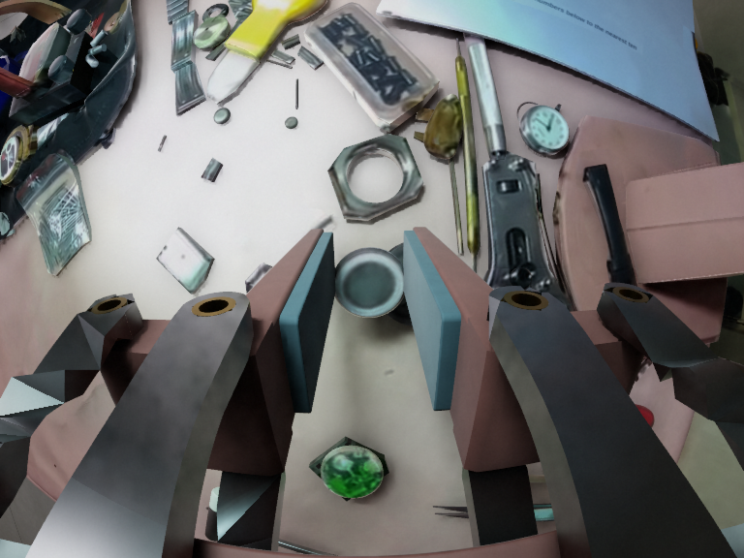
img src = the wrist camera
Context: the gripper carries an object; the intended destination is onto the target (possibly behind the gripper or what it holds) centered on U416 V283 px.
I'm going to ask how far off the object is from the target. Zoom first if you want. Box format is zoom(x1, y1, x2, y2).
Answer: zoom(230, 150, 510, 430)
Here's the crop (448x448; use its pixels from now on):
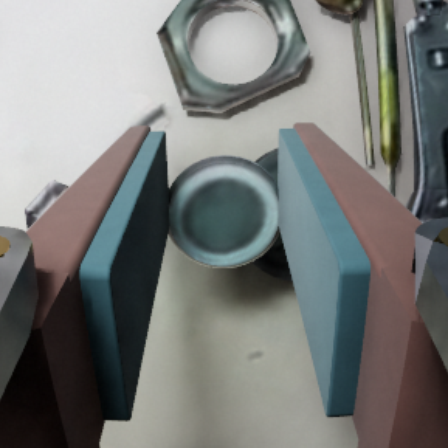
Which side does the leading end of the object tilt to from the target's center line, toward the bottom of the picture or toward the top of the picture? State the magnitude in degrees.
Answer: Hard to tell from this view: somewhere between 43° up and 15° up. I'd look again from closer, or from another side.
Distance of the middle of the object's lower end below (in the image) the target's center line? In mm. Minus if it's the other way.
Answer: -0.6
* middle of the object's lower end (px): (224, 210)
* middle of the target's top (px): (299, 213)
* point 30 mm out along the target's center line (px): (319, 213)
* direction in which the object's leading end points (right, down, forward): [-0.02, -0.34, 0.94]
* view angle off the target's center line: 7°
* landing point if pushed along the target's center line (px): (224, 211)
